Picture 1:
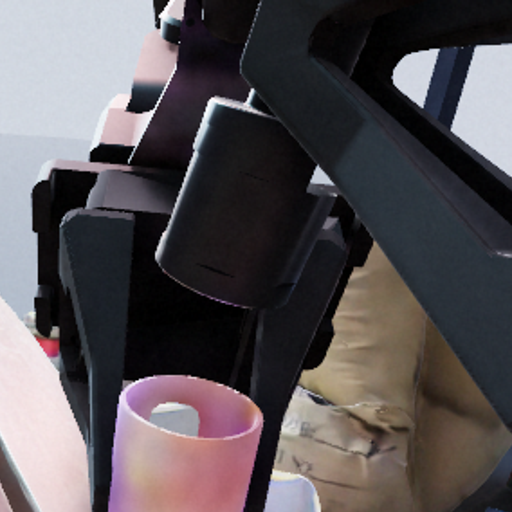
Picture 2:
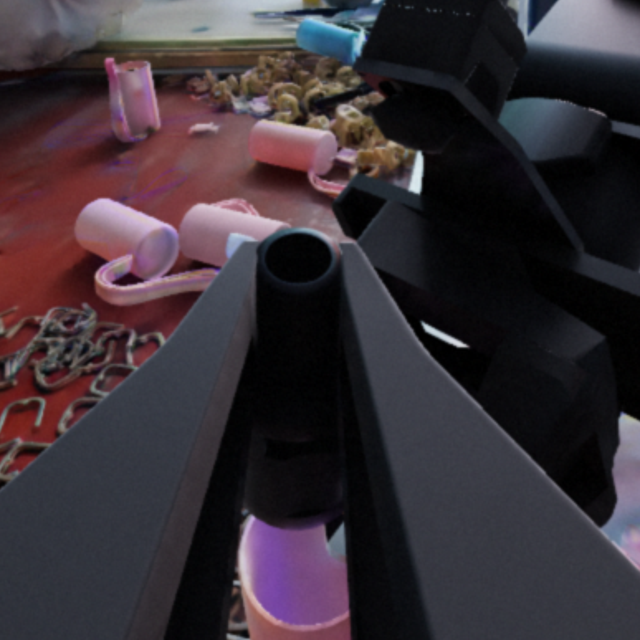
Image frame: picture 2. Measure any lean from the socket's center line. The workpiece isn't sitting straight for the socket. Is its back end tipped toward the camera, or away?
Toward
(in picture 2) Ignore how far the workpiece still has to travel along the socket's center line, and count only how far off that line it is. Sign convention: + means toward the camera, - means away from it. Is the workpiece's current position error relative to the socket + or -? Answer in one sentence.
The error is +.
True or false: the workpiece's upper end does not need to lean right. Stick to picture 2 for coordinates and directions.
true
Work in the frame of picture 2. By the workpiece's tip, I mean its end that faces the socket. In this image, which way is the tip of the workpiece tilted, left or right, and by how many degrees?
Left, 4 degrees
